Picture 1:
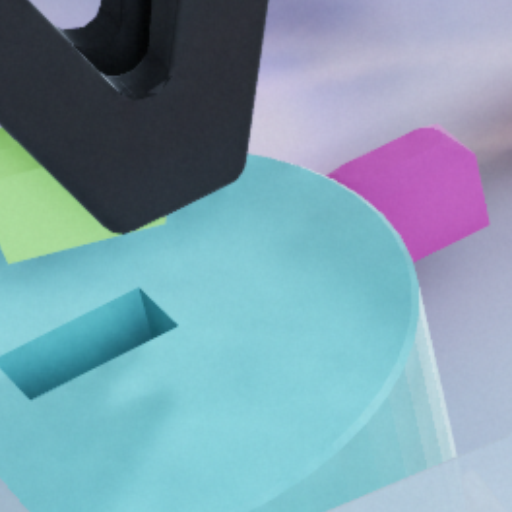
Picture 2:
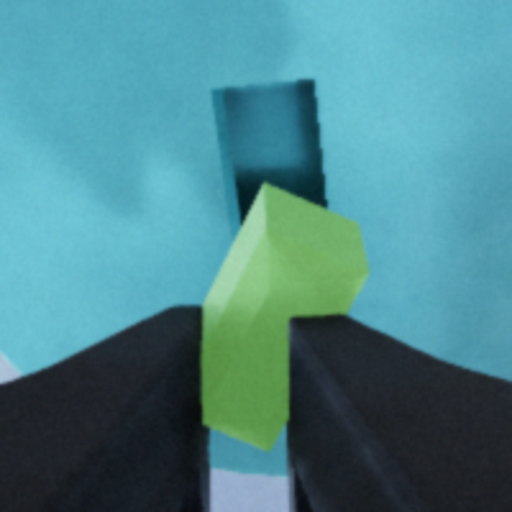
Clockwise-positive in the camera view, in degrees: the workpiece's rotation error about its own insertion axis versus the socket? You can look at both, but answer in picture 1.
32°
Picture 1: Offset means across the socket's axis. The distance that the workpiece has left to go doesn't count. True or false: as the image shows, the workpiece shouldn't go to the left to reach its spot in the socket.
False
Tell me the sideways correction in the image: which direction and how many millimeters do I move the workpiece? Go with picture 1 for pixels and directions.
Left, 3.6 mm
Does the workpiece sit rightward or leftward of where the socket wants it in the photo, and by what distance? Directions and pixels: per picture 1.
Rightward, 3.6 mm
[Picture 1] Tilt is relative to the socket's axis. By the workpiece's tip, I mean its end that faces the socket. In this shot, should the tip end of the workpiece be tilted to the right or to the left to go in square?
It should be tilted to the left.
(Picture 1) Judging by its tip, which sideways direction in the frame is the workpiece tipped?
Right
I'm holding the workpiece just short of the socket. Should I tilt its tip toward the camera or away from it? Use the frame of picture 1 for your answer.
Away from the camera.
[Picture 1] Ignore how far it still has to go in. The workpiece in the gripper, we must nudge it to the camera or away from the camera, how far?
To the camera, 1.0 mm.
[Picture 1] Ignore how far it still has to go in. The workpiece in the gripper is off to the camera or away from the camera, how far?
Away from the camera, 1.0 mm.
